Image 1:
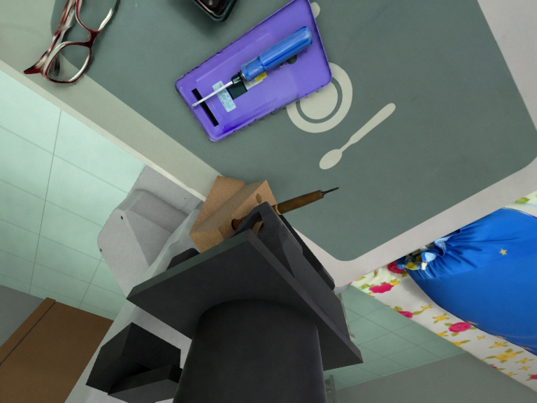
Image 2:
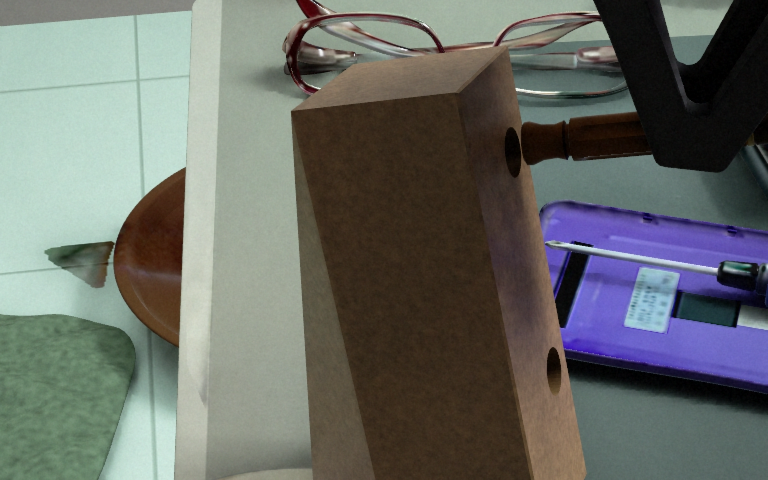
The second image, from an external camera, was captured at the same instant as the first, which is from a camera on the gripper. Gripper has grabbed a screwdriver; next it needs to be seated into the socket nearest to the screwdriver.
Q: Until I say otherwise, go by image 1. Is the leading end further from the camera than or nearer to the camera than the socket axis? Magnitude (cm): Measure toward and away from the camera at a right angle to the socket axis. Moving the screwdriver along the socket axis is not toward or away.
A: nearer, 0.16 cm
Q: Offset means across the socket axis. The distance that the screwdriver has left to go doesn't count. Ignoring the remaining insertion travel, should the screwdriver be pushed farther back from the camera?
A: Yes.
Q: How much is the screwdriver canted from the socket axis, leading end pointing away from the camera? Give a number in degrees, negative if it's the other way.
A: 1
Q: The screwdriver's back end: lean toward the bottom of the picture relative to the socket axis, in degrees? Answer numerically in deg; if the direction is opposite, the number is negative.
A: -7
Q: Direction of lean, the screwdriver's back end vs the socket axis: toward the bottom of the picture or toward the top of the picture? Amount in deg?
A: up, 7 degrees
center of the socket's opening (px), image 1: (235, 224)
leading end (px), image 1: (236, 224)
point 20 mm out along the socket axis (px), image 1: (252, 221)
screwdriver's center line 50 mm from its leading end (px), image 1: (281, 208)
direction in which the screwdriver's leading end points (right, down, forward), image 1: [-0.80, 0.31, 0.51]
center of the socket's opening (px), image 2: (513, 152)
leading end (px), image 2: (524, 143)
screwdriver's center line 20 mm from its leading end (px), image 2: (616, 135)
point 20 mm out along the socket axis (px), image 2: (602, 143)
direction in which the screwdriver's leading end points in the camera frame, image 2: [-0.96, 0.07, 0.27]
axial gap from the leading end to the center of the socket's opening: 0.27 cm
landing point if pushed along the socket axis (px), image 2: (512, 145)
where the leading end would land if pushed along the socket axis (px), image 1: (234, 224)
